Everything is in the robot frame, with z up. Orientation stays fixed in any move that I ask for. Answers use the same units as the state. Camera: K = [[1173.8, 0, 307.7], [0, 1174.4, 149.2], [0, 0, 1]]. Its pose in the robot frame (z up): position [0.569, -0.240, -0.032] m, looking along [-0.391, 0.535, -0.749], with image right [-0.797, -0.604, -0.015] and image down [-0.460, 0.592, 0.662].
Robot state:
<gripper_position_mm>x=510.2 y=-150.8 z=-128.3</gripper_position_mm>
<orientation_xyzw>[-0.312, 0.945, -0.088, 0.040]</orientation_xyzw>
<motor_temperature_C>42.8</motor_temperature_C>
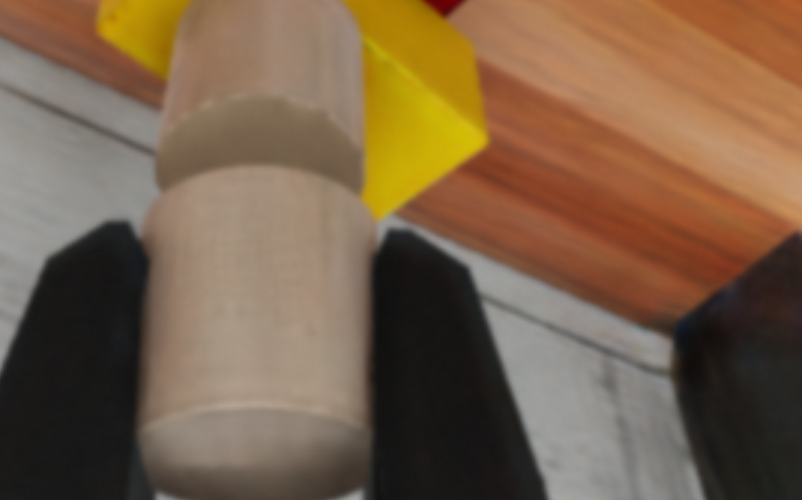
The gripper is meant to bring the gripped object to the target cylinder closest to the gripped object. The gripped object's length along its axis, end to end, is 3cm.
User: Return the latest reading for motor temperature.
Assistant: 42.8 C
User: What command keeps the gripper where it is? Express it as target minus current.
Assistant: x=0.0 y=0.0 z=0.0
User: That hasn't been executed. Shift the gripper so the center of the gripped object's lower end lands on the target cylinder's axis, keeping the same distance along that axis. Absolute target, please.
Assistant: x=509.0 y=-148.2 z=-128.3
